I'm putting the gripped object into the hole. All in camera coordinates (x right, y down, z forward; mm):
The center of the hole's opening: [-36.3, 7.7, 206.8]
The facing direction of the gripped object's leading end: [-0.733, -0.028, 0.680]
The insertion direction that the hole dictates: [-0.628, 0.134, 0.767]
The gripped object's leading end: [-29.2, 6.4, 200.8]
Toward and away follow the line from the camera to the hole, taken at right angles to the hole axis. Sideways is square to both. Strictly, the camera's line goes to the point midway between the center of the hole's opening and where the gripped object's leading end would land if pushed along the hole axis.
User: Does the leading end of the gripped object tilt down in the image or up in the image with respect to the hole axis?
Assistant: up

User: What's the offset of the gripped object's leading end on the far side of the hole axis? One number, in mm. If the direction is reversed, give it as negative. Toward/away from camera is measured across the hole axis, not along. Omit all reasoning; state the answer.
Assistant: +2

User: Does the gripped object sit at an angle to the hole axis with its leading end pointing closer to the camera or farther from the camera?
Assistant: closer
